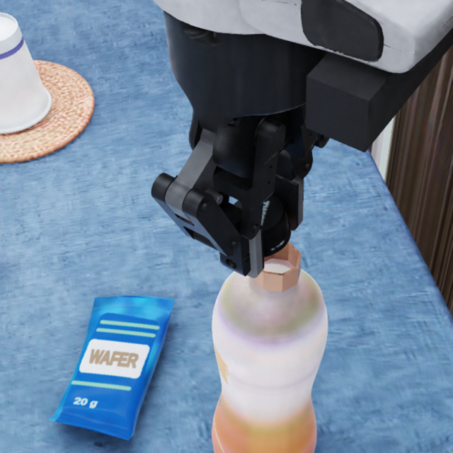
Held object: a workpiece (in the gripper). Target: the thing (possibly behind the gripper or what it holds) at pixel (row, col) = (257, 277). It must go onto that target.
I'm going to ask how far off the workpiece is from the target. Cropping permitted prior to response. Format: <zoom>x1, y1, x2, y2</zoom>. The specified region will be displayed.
<zoom>190, 200, 320, 330</zoom>
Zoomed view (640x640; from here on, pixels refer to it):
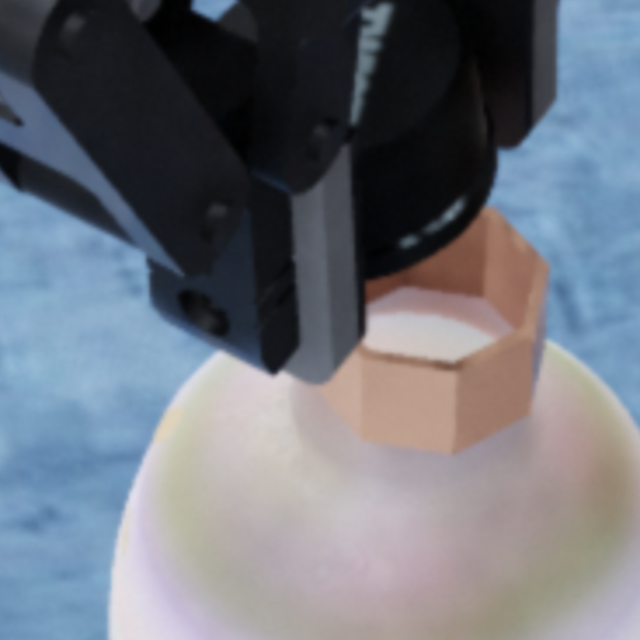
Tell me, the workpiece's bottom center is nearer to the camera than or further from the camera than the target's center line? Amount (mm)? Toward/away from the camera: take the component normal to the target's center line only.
2.6 mm nearer
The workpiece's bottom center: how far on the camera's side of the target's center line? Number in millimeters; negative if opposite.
2.6
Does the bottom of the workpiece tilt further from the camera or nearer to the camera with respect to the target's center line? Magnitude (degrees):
0.8 degrees nearer
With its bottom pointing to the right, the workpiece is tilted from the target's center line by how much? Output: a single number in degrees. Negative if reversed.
10.1
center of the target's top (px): (429, 281)
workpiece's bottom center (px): (348, 174)
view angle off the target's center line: 42.8 degrees
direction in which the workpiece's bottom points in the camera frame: [0.19, 0.71, 0.68]
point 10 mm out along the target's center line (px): (431, 219)
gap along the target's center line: 19.5 mm
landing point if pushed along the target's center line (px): (346, 296)
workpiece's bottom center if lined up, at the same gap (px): (433, 159)
